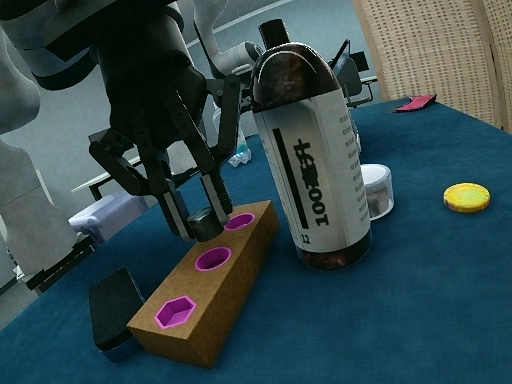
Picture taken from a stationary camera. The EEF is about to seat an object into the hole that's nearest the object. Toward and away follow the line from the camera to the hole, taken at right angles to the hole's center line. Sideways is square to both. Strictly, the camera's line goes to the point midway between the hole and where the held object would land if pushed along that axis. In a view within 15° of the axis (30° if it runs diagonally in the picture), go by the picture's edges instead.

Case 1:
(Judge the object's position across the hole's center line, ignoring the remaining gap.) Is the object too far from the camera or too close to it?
Too close to the camera, by 4.4 mm.

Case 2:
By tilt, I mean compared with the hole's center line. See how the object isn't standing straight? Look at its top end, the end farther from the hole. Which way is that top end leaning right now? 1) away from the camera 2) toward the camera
1

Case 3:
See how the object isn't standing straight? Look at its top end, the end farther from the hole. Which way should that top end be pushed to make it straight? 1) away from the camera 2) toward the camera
2

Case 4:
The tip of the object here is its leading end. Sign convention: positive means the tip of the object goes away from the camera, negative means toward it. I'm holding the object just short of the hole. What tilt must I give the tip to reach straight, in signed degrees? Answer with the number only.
4

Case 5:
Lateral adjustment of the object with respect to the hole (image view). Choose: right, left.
Left

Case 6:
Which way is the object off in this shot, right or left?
It's off to the right.

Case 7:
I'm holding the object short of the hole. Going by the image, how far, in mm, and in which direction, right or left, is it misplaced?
6.5 mm, right
